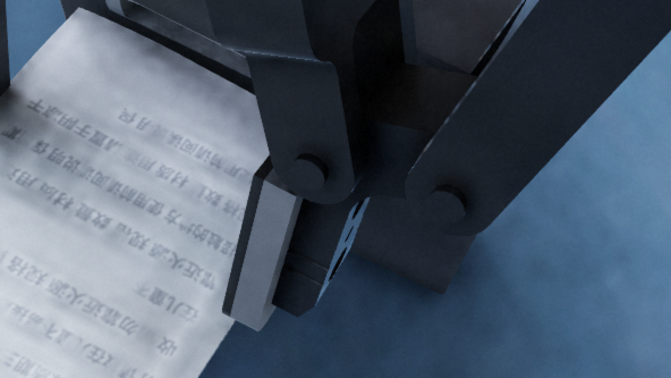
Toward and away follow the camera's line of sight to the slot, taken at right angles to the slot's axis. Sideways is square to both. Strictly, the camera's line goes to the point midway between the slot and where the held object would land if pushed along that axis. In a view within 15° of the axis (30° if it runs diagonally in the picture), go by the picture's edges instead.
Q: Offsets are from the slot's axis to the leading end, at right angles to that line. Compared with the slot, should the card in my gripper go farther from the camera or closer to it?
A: It should go closer to the camera.
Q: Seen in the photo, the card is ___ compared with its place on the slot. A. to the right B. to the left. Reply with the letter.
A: B
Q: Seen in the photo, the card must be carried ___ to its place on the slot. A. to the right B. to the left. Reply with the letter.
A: A
